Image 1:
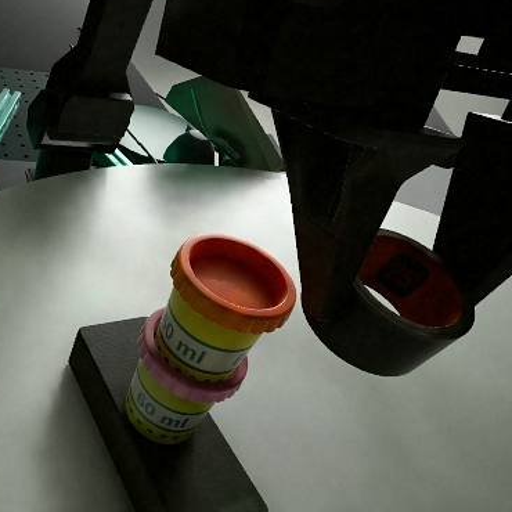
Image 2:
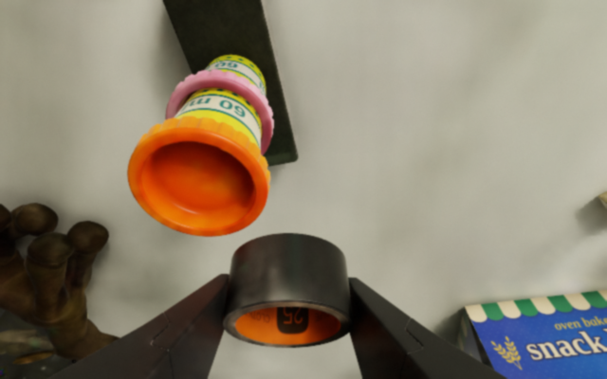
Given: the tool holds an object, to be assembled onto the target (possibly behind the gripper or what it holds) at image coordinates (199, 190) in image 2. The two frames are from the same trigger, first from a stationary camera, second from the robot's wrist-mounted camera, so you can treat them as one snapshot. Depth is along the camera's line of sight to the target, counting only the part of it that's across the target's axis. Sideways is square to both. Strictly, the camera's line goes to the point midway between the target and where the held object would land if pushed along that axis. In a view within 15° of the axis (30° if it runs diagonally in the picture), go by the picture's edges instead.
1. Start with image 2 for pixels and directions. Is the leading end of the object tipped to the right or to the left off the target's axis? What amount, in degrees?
0°

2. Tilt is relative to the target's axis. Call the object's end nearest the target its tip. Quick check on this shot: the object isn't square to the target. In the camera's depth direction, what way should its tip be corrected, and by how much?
Away from the camera, 9°

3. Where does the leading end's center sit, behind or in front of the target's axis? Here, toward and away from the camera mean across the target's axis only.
Behind

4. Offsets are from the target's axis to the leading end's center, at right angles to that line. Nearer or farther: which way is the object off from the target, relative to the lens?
Farther

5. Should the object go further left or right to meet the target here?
left

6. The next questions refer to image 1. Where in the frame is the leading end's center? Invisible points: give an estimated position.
(359, 319)

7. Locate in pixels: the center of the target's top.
(237, 271)

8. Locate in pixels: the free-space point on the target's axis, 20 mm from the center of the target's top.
(258, 233)

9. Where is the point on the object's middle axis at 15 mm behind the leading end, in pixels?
(385, 296)

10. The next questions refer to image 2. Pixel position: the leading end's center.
(288, 264)

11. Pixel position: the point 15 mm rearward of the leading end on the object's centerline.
(287, 299)

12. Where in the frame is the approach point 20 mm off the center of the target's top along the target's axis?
(185, 230)

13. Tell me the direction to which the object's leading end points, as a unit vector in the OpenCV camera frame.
[0.00, -0.74, 0.68]

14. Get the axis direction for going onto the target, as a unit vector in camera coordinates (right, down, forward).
[-0.03, -0.62, 0.78]

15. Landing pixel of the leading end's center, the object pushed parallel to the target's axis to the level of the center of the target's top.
(288, 249)

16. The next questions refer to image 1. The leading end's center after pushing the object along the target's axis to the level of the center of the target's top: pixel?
(348, 333)
